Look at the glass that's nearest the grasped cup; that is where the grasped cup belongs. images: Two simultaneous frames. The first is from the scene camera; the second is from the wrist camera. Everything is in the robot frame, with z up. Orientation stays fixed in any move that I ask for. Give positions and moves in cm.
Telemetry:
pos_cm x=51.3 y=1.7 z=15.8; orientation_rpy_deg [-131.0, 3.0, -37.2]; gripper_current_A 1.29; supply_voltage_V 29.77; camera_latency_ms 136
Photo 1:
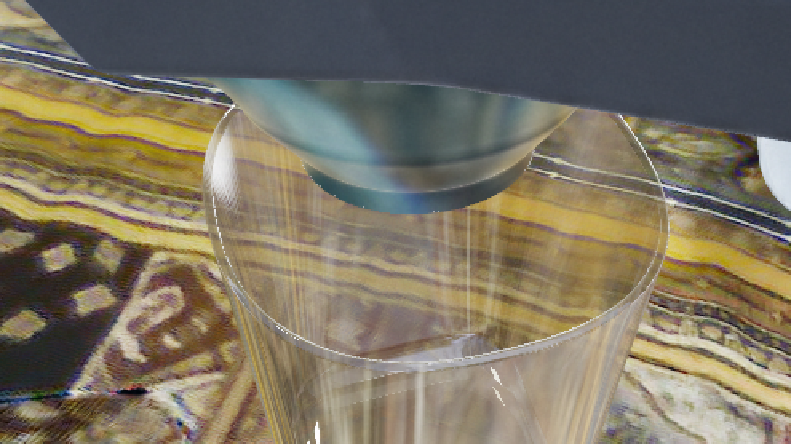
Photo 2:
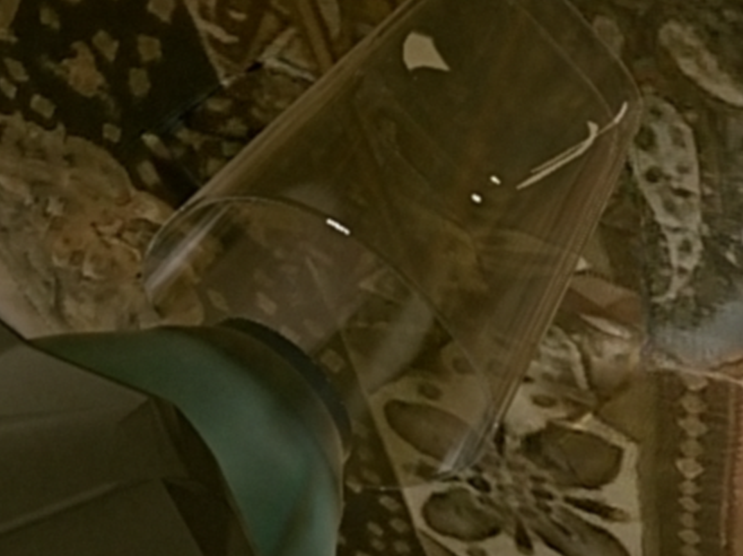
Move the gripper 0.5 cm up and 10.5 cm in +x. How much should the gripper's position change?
x=10.5 y=0.0 z=0.5

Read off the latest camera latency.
136 ms
